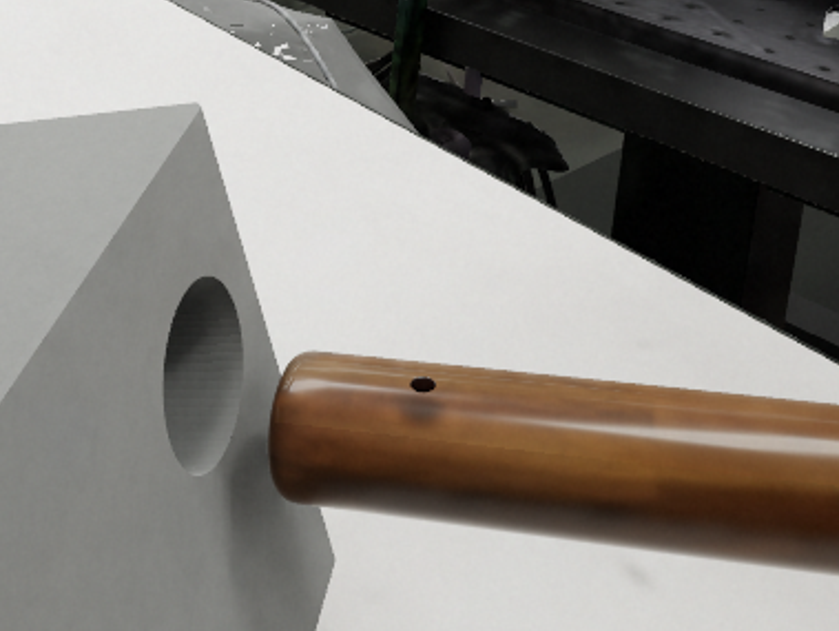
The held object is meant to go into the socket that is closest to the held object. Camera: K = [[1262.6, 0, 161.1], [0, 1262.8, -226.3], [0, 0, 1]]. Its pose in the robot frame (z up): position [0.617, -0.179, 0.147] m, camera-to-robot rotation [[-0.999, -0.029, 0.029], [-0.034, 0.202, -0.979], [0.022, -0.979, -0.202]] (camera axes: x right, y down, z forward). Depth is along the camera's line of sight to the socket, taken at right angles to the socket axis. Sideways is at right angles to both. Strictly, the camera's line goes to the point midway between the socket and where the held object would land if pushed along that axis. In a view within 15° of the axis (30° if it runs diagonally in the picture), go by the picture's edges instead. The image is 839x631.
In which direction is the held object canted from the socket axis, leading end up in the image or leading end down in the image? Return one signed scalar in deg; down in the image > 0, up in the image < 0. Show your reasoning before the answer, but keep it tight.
Leading end at [281, 421]
30 mm back along its center line: [583, 458]
If it were straight, that would be at [577, 421]
The difference has a component of 38.3 px down in the image
At about 12.02 px/mm, that's 38.3 / 12.02 = 3.2 mm
Its back end leans asin(3.2 / 30) = 6° that way, so its leading end points up in the image
Answer: -6
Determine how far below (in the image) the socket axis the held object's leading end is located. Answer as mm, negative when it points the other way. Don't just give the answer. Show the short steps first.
Leading end at [281, 421], socket at [205, 371]
Gap along the axis ≈ 6.2 mm
Pushed straight in, it lands at [226, 421]
Its miss has a component of 50.1 px down in the image
Scale that way ≈ 10.59 px/mm
Offset = 50.1 / 10.59 = 4.7 mm
Answer: 4.7
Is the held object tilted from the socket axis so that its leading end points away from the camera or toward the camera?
Toward
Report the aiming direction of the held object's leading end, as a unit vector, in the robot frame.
[0.93, -0.33, -0.18]
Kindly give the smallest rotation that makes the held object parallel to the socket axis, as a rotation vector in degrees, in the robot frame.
[2, 7, 0]
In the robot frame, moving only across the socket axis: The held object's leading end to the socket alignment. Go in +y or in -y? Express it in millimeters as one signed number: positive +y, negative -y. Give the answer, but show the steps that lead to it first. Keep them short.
Move down in the image ≈ -4.7 mm, along [-0.05, 0.61, -0.79]
Move away from the camera ≈ -5.1 mm, along [-0.43, -0.72, -0.54]
y: -4.7 × 0.61 + -5.1 × -0.72 = 0.8 mm
Answer: 0.8
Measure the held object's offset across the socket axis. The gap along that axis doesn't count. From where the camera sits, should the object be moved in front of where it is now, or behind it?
in front
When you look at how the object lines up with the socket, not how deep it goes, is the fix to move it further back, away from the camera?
No
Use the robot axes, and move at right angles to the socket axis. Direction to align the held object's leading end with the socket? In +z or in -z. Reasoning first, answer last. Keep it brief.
Move down in the image ≈ -4.7 mm, along [-0.05, 0.61, -0.79]
Move away from the camera ≈ -5.1 mm, along [-0.43, -0.72, -0.54]
z: -4.7 × -0.79 + -5.1 × -0.54 = 6.5 mm
Answer: +z
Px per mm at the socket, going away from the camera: 4.0
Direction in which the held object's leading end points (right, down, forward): [-0.92, 0.08, 0.38]
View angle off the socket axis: 65°
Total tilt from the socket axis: 7°
